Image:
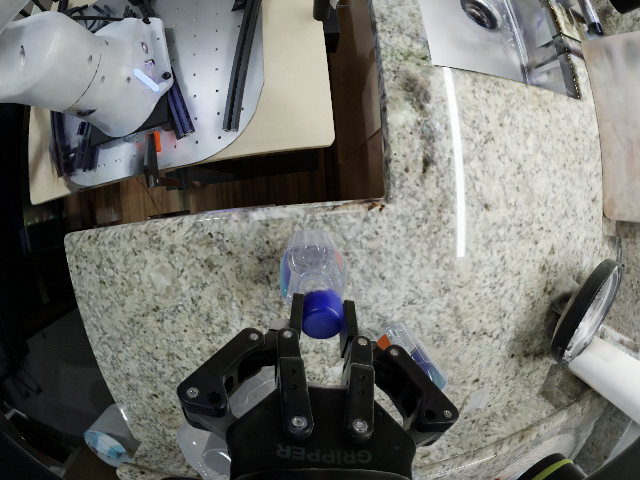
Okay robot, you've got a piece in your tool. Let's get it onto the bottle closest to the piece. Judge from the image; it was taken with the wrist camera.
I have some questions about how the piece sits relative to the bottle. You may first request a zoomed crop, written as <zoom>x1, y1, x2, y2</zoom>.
<zoom>270, 250, 370, 350</zoom>
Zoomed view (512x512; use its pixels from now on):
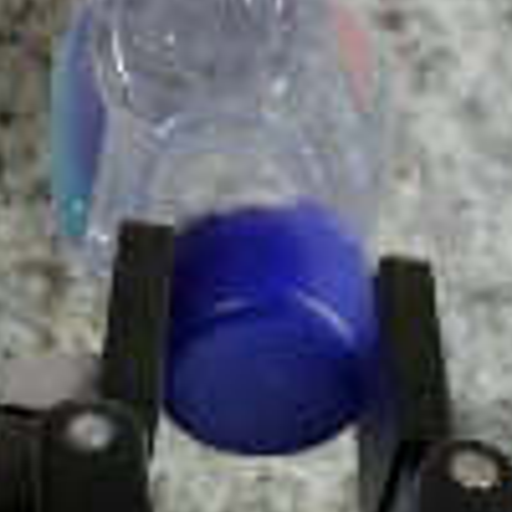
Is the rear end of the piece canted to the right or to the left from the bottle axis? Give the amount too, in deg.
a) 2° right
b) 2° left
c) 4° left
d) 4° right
c
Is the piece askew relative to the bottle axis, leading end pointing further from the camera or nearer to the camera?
Nearer
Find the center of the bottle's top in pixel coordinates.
(228, 243)
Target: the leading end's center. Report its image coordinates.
(262, 277)
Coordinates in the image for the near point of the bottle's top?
(219, 163)
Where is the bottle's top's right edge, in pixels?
(313, 234)
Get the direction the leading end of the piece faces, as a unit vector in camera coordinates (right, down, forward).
[0.00, -0.42, 0.91]
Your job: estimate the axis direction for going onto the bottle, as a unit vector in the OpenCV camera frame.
[-0.05, -0.16, 0.99]
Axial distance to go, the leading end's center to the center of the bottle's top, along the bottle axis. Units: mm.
12.7 mm
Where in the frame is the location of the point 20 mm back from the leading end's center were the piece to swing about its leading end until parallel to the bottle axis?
(270, 336)
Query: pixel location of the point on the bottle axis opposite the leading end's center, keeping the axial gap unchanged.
(231, 275)
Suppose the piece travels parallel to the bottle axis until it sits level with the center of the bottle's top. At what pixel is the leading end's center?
(258, 246)
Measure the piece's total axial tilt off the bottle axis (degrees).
16°
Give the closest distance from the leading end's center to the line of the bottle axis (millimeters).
4.5 mm
